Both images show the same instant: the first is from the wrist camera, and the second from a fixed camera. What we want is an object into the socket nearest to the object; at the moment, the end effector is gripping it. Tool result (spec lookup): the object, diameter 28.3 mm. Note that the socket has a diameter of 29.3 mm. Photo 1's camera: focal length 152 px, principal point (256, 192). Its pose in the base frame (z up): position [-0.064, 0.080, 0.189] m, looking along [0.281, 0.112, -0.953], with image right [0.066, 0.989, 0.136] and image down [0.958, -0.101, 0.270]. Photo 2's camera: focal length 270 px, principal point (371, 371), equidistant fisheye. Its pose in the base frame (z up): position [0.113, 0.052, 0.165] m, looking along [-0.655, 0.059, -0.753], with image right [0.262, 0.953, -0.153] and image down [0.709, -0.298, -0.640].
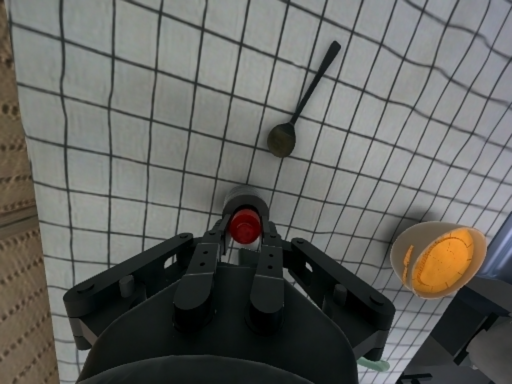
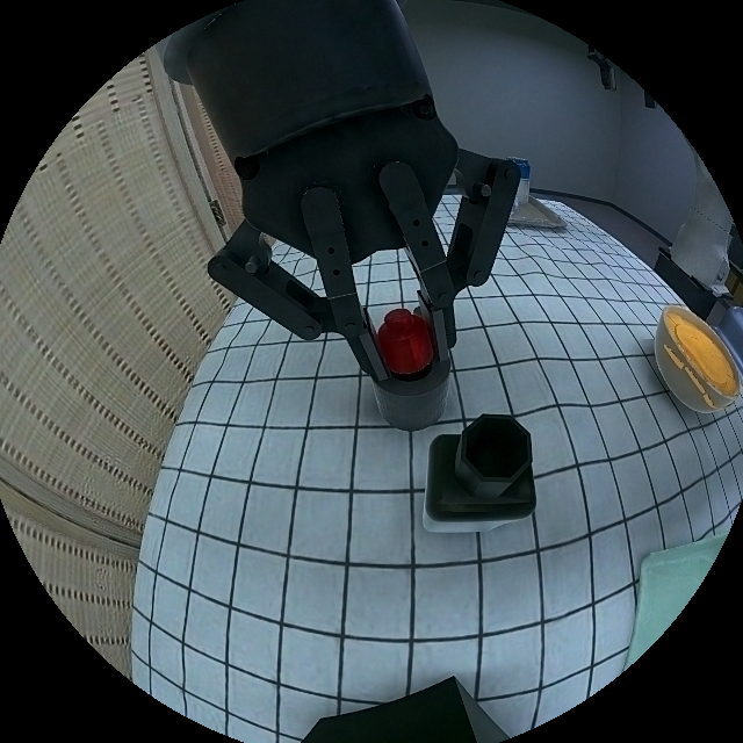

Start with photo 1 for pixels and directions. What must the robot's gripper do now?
Swing the object's back end 6 deg to the right and 11 deg further from the camera, pivoting on its leading end. Shift the object 0.7 mm to the right and 2.6 mm nearer to the camera. Then push it straight in.
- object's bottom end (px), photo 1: (246, 222)
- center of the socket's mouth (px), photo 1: (246, 217)
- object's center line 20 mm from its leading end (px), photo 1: (245, 229)
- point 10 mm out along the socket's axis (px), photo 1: (246, 221)
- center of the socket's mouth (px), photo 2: (409, 362)
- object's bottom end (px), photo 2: (409, 357)
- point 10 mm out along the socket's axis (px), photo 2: (409, 351)
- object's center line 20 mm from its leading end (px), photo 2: (401, 330)
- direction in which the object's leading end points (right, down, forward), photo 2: [0.31, 0.72, 0.62]
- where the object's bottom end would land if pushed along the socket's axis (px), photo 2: (410, 366)
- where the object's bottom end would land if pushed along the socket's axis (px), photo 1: (245, 219)
